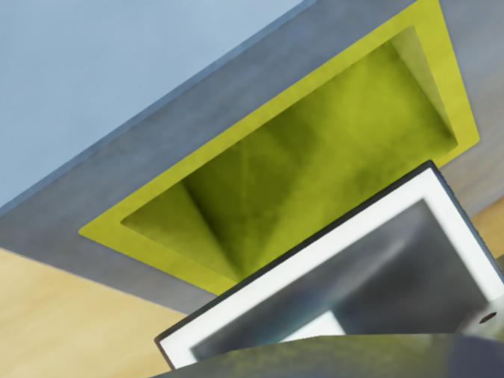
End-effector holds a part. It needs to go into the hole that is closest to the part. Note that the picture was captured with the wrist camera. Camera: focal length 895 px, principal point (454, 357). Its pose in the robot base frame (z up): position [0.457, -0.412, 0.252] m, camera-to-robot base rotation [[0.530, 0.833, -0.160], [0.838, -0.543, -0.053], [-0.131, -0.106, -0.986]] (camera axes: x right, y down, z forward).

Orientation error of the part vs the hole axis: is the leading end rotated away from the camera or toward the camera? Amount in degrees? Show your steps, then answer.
Leading end at (325, 263)
10 mm back along its center line: (352, 305)
If it were straight, that would be at (351, 304)
The difference has a component of 1.9 px away from the camera
At about 1.37 px/mm, that's 1.9 / 1.37 = 1.4 mm
Its rear end leans asin(1.4 / 10) = 8° that way, so its leading end points toward the camera
=> toward, 8°
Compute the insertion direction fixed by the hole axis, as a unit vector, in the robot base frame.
[-1.00, 0.00, 0.00]
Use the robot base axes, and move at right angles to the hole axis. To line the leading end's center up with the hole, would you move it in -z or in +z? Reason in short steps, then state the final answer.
Move right ≈ 7.1 mm, along [0.00, 1.00, -0.10]
Move away from the camera ≈ -3.9 mm, along [0.00, -0.10, -1.00]
z: 7.1 × -0.1 + -3.9 × -1.0 = 3.2 mm
=> +z
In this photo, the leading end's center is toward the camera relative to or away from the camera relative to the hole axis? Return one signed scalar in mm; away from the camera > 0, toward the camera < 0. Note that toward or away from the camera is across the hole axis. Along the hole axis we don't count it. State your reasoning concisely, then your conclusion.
Leading end at (325, 263), hole at (314, 178)
Gap along the axis ≈ 14.7 mm
Pushed straight in, it lands at (288, 203)
Its miss has a component of 7.9 px away from the camera
Scale that way ≈ 2.04 px/mm
Offset = 7.9 / 2.04 = 3.9 mm
=> 3.9
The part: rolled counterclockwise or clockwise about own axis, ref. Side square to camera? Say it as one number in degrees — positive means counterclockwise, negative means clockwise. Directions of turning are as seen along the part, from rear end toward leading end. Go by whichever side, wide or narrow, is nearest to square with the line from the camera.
8
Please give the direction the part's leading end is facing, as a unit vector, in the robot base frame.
[-0.99, 0.01, 0.14]
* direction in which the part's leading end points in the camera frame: [-0.53, -0.85, 0.02]
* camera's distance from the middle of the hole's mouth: 18.2 cm
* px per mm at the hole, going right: 5.1
